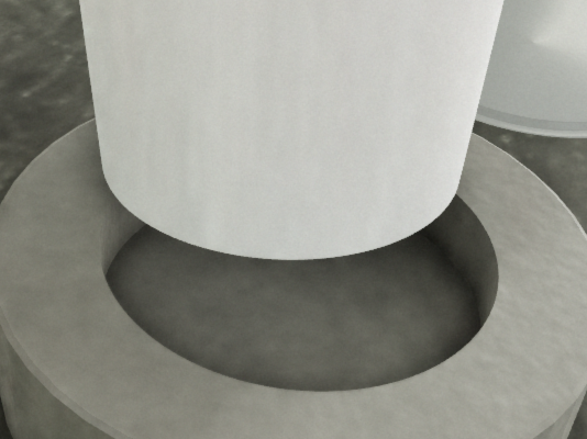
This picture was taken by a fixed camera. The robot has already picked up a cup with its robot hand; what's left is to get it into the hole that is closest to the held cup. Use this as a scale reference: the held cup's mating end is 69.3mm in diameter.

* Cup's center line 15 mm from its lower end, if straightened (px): (288, 93)

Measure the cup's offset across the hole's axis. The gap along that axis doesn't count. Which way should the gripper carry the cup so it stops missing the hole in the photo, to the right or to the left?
It should carry it to the right.

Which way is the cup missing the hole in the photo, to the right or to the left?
It's missing it to the left.
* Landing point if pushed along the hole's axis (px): (278, 177)
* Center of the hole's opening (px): (299, 244)
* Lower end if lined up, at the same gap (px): (301, 228)

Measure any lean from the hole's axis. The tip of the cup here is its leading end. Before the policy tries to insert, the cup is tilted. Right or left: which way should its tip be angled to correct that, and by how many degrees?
Left, 3 degrees

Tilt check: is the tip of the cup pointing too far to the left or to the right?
right
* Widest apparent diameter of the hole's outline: 401 px
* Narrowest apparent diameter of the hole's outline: 255 px
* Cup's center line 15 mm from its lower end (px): (284, 89)

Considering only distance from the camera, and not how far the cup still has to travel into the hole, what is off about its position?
It is too far from the camera

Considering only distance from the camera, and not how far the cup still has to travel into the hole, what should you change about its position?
Move it closer to the camera
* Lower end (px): (280, 160)
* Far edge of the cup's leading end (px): (292, 82)

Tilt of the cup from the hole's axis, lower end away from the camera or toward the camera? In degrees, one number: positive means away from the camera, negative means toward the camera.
-5

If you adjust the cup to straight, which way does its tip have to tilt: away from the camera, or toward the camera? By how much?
Away from the camera, 5 degrees
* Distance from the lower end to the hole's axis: 2.0 cm
